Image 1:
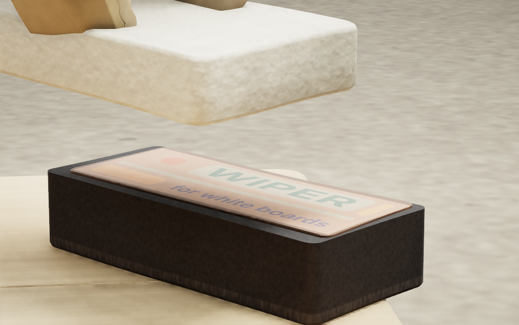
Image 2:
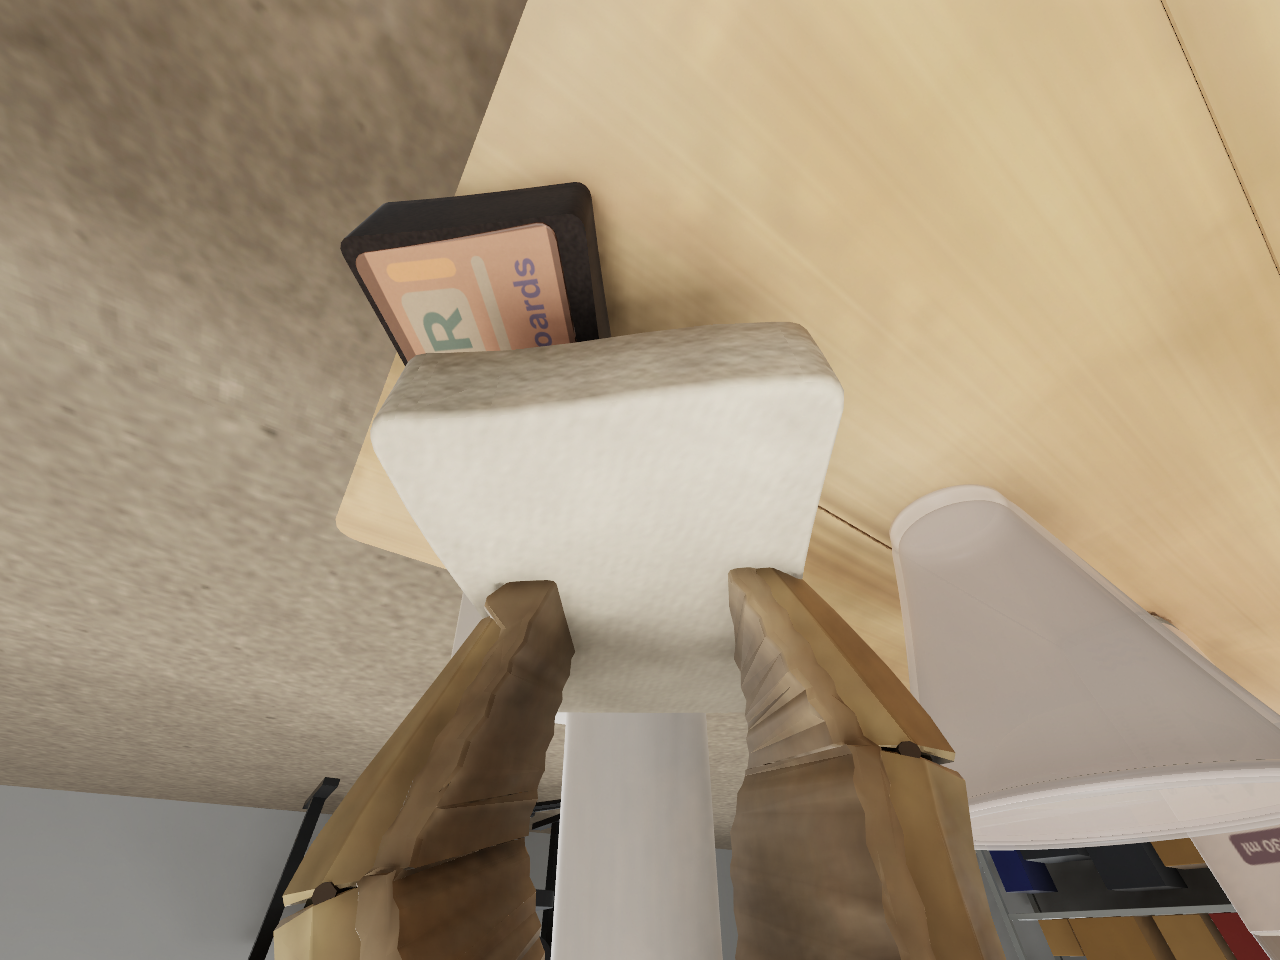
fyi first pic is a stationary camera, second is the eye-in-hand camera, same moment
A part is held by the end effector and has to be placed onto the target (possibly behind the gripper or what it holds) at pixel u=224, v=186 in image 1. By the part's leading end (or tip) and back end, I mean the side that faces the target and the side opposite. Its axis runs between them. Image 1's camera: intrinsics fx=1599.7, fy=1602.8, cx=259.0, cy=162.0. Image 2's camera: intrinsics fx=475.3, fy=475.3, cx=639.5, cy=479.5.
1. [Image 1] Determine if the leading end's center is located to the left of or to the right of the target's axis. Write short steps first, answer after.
Leading end at (149, 72), target at (224, 186)
Gap along the axis ≈ 44.0 mm
Pushed straight on, it lands at (150, 205)
Its miss has a component of 74.0 px left
Scale that way ≈ 2.99 px/mm
Offset = 74.0 / 2.99 = 24.7 mm
=> Left
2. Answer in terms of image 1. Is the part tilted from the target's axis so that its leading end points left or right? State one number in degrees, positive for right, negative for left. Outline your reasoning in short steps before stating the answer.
Leading end at (149, 72)
20 mm back along its center line: (149, 11)
If it were straight, that would be at (148, 10)
The difference has a component of 1.6 px right
At about 3.16 px/mm, that's 1.6 / 3.16 = 0.5 mm
Its back end leans asin(0.5 / 20) = 1° that way, so its leading end points left
=> -1
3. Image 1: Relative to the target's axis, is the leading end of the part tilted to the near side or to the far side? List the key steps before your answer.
Leading end at (149, 72)
20 mm back along its center line: (149, 11)
If it were straight, that would be at (148, 10)
The difference has a component of 0.5 px to the near side
At about 0.47 px/mm, that's 0.5 / 0.47 = 1.1 mm
Its back end leans asin(1.1 / 20) = 3° that way, so its leading end points to the far side
=> Far side
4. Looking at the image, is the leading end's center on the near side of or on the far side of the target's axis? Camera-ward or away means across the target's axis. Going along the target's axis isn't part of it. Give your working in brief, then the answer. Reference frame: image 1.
Image 1: leading end at (149, 72), target at (224, 186)
Image 2: leading end at (635, 546), target at (528, 442)
Let g be the gap along the axis, d the offset away from image 1's camera, and s the offset to the right in image 1
s ≈ -24.7 mm
In image 1 it looks 36.2 mm out along the axis: 0.97 g + 0.25 d + 0.01 s = 36.2
In image 2 it looks 19.7 mm out along the axis: 0.68 g + 0.69 d - 0.26 s = 19.7
Solving: g = 43.7 mm, d = -23.8 mm
=> Near side
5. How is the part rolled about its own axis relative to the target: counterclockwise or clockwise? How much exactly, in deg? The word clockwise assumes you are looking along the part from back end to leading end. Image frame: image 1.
2° counterclockwise
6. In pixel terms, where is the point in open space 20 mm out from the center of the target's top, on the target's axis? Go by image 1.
(224, 128)
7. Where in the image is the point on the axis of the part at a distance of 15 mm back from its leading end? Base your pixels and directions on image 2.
(636, 596)
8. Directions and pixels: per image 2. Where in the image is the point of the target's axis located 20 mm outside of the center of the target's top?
(518, 487)
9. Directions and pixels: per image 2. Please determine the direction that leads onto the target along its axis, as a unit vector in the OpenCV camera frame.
[-0.01, -0.72, 0.70]
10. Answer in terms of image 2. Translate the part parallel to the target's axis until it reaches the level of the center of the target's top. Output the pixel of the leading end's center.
(634, 435)
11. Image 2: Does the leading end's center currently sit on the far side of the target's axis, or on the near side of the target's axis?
Near side
